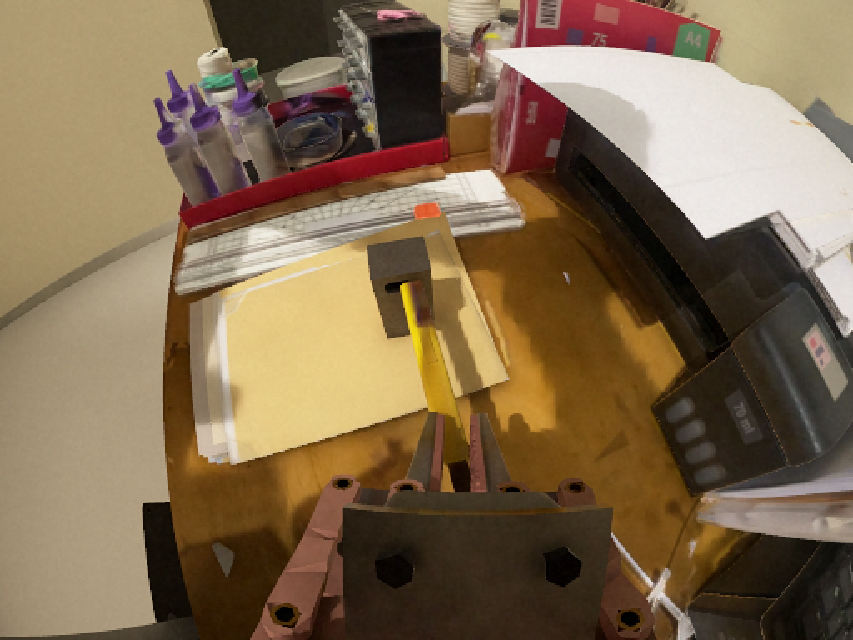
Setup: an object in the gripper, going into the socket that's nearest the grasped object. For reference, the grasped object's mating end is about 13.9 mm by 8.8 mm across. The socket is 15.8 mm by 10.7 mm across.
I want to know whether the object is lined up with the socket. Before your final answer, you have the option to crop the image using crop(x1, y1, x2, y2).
crop(330, 220, 500, 390)
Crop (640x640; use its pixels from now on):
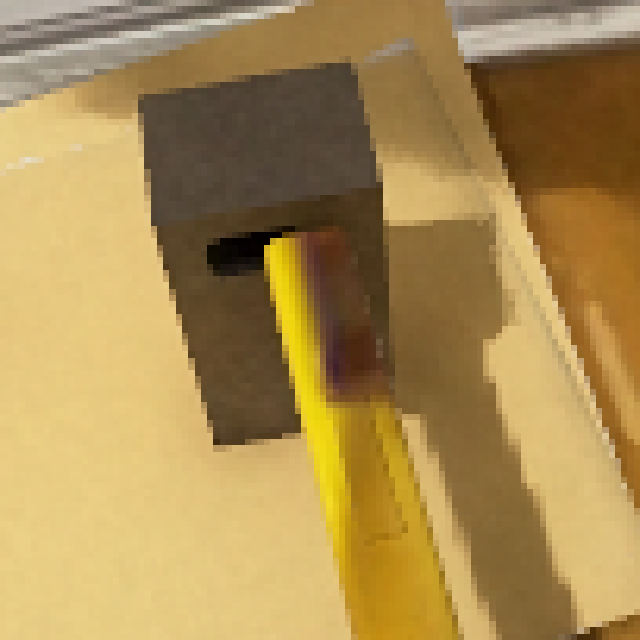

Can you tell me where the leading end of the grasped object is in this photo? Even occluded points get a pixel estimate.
(304, 243)

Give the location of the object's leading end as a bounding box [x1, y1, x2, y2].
[265, 221, 343, 264]

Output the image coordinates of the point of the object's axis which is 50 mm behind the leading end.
(370, 496)

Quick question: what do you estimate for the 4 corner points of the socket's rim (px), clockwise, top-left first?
(202, 241), (299, 224), (305, 263), (211, 280)

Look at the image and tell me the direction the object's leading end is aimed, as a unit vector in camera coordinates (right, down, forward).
[-0.21, -0.77, 0.61]

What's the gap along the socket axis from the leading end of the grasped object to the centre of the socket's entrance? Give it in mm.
1.2 mm

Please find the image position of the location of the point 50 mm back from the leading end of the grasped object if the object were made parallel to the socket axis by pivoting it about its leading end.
(357, 518)

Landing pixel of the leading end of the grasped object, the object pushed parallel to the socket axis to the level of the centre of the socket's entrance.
(303, 237)

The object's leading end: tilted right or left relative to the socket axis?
Left

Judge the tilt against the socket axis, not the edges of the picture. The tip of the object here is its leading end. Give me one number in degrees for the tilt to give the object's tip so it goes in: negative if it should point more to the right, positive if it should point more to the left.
-3°

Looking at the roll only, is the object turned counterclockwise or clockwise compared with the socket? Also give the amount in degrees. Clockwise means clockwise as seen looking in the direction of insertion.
Unclear from this view: probably between 22 degrees clockwise and 7 degrees counterclockwise. I'd look again from closer, or from another side.

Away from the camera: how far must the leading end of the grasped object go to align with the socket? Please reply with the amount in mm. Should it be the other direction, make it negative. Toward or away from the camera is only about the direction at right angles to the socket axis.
1.7

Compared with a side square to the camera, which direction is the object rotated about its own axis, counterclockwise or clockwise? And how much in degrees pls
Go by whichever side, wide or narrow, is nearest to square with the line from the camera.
Unclear from this view: probably between 26 degrees clockwise and 4 degrees counterclockwise. A closer look or another angle would help.

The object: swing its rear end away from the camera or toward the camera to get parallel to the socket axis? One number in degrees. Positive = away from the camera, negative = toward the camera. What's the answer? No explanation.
6
